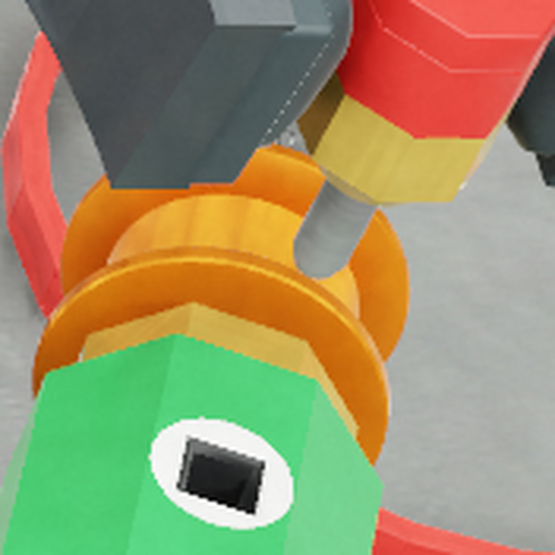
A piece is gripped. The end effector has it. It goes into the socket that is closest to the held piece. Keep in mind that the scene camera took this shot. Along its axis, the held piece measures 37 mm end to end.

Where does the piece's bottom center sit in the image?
(312, 265)

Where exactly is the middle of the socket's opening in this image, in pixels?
(221, 473)

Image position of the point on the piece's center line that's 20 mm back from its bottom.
(398, 106)

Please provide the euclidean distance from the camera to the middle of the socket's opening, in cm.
57.4 cm

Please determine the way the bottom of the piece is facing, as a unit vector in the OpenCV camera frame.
[-0.31, 0.61, 0.72]

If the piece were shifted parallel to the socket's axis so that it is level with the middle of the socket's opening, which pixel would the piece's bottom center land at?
(222, 466)

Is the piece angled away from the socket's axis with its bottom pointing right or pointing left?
left

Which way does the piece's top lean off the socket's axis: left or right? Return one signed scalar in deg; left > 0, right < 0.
-3.0

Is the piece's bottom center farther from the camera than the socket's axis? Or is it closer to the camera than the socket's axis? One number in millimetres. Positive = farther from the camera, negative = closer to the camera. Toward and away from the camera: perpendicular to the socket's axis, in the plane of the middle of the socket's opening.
0.8

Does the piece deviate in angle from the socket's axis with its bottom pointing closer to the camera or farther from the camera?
farther

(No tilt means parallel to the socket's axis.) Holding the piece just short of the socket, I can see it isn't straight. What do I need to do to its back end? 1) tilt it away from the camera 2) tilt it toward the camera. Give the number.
1

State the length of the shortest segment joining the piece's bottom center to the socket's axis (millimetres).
0.8
